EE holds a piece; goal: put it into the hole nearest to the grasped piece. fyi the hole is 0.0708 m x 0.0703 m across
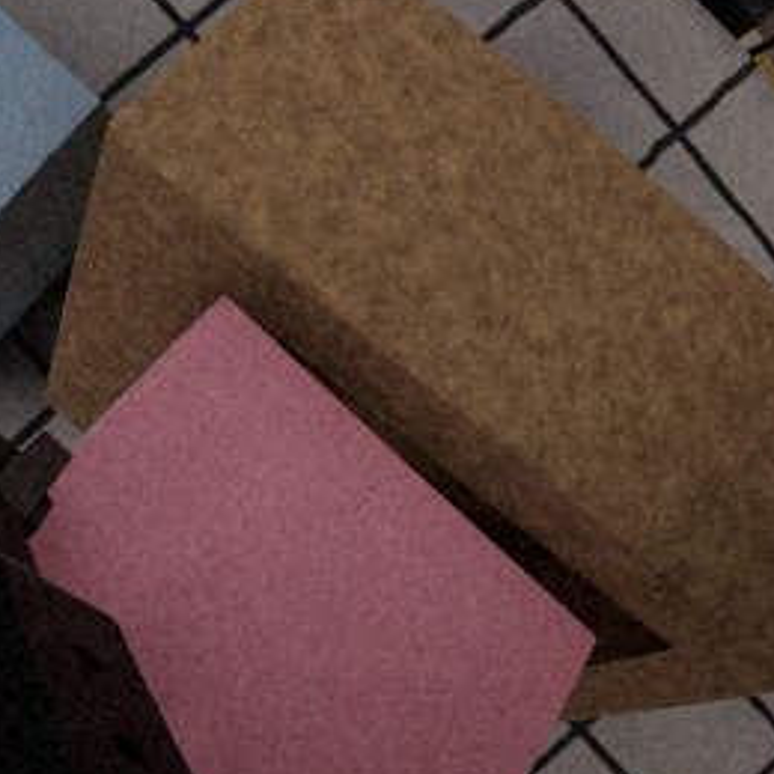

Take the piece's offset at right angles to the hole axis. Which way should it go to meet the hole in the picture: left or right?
Right
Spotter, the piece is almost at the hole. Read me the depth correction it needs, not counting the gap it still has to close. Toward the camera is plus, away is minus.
-3.6 mm
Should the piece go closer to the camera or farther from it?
Farther
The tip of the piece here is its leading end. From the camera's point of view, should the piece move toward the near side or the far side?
Toward the far side.
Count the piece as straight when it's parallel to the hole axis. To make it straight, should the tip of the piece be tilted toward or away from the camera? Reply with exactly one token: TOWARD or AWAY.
TOWARD
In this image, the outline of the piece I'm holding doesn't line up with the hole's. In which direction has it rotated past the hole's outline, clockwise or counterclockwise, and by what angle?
Clockwise, 8°.
